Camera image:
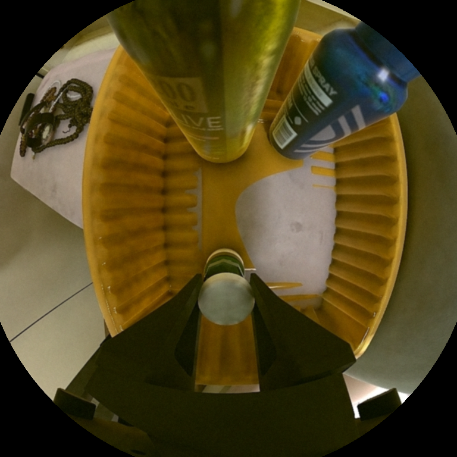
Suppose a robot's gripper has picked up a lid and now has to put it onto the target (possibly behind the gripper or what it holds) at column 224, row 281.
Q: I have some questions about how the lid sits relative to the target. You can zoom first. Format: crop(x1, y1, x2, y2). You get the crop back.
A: crop(160, 250, 270, 360)
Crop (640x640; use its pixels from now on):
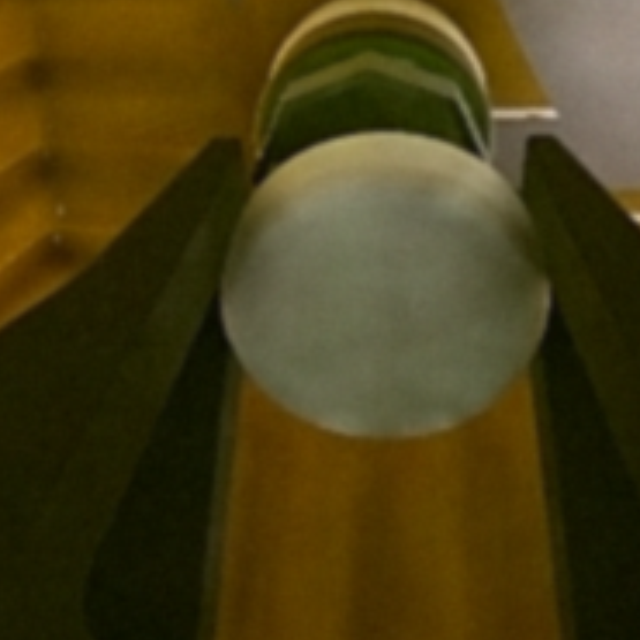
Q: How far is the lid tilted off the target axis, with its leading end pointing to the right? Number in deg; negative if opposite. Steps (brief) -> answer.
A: Leading end at [385, 272]
10 mm back along its center line: [384, 323]
If it were straight, that would be at [384, 323]
The difference has a component of 0.0 px to the left
At about 10.47 px/mm, that's 0.0 / 10.47 = 0.0 mm
Its rear end leans asin(0.0 / 10) = 0° that way
=> 0
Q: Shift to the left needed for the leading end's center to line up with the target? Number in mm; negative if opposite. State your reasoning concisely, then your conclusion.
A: Leading end at [385, 272], target at [372, 180]
Gap along the axis ≈ 11.4 mm
Pushed straight on, it lands at [386, 223]
Its miss has a component of 15.9 px to the right
Scale that way ≈ 8.76 px/mm
Offset = 15.9 / 8.76 = 1.8 mm
=> +1.8
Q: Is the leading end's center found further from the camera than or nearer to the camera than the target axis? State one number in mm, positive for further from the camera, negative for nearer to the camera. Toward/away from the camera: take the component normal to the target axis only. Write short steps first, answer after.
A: Leading end at [385, 272], target at [372, 180]
Gap along the axis ≈ 11.4 mm
Pushed straight on, it lands at [386, 223]
Its miss has a component of 41.6 px further from the camera
Scale that way ≈ 7.7 px/mm
Offset = 41.6 / 7.7 = 5.4 mm
=> +5.4
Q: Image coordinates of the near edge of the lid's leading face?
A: [391, 130]
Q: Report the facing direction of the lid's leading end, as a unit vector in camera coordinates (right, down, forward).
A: [0.00, -0.13, 0.99]
